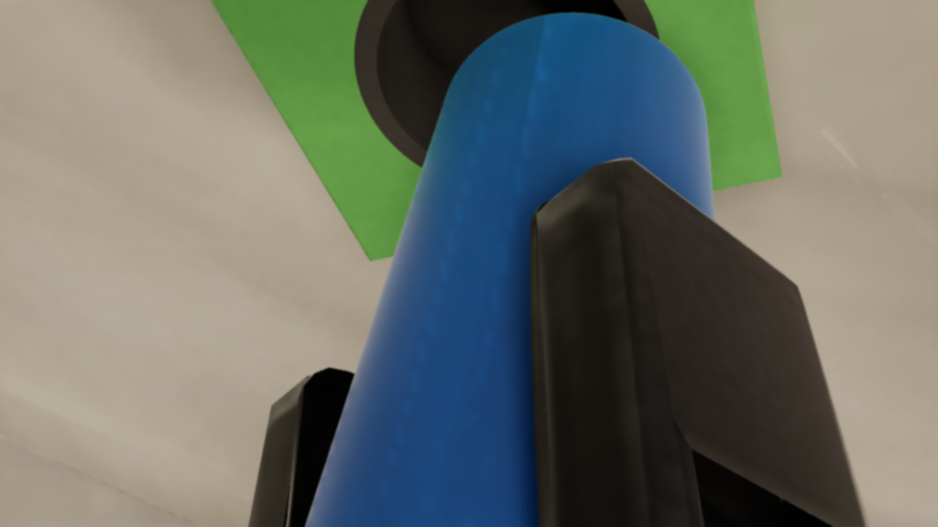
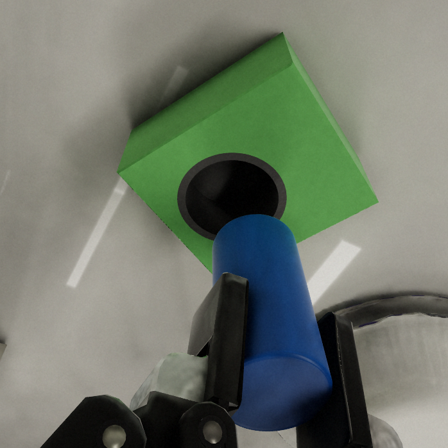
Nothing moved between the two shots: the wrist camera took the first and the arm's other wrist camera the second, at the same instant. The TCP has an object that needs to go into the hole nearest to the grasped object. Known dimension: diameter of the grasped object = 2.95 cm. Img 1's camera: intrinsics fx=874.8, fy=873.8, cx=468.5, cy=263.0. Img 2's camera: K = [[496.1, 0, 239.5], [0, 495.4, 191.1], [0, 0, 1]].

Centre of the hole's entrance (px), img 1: (505, 75)
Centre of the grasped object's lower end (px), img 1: (571, 130)
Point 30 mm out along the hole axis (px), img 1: (486, 225)
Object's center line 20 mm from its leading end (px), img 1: (558, 245)
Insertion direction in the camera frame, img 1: [0.10, -0.70, 0.70]
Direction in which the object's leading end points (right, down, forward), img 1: [0.15, -0.67, 0.73]
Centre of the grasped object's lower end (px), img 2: (254, 248)
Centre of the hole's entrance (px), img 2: (232, 200)
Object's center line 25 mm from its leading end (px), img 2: (260, 296)
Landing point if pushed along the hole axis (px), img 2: (251, 216)
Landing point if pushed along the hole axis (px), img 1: (574, 41)

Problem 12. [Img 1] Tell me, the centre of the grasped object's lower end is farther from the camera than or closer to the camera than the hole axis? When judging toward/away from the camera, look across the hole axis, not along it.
Closer

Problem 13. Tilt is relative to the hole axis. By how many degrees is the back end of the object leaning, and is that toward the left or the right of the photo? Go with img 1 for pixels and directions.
3°, toward the left.

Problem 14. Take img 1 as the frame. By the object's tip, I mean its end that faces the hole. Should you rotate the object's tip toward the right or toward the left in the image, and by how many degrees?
Toward the left, 3°

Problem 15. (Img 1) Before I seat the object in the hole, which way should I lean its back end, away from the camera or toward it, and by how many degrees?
Away from the camera, by 2 degrees.

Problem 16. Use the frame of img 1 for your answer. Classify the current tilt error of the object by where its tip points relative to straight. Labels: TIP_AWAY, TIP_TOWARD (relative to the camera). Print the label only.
TIP_AWAY
